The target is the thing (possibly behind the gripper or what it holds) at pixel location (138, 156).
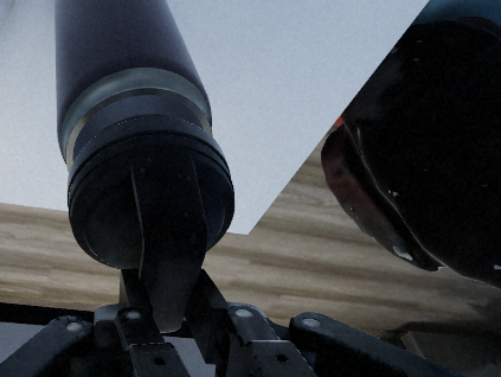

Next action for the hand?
Move the held cap 1 mm left and 1 mm farther from the camera. Then slide it straight in.
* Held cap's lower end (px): (144,175)
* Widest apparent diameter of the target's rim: 135 px
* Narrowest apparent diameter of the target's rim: 106 px
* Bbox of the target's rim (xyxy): [73, 95, 205, 204]
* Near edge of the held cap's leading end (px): (132,116)
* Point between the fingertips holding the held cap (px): (159,289)
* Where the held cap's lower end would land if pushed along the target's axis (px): (139,154)
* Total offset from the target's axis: 1 mm
